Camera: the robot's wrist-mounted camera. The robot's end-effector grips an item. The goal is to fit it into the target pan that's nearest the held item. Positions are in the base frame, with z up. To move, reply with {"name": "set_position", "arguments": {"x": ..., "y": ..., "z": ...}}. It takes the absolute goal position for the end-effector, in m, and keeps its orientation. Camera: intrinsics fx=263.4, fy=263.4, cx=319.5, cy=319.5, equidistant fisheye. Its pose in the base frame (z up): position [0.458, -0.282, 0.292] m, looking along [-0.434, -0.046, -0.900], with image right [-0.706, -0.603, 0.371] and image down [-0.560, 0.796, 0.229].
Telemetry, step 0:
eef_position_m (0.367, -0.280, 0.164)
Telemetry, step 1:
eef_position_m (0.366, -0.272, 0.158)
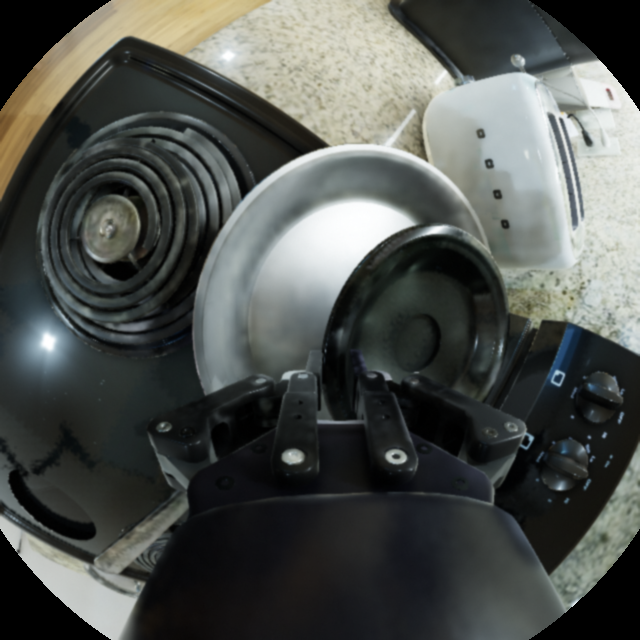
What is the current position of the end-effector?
(0.366, -0.272, 0.158)
